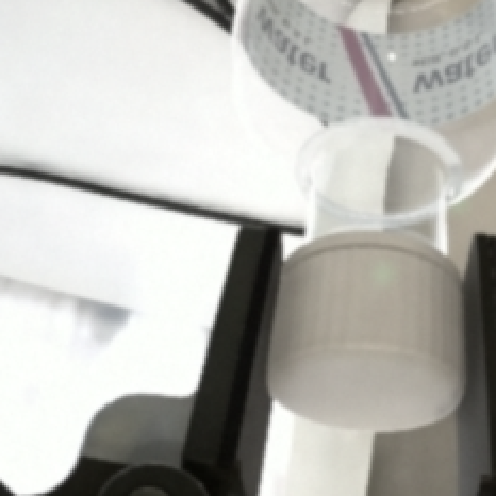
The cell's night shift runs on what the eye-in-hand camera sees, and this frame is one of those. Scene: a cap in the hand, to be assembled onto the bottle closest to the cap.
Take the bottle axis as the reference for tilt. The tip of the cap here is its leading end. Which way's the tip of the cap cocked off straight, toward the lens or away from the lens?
Away
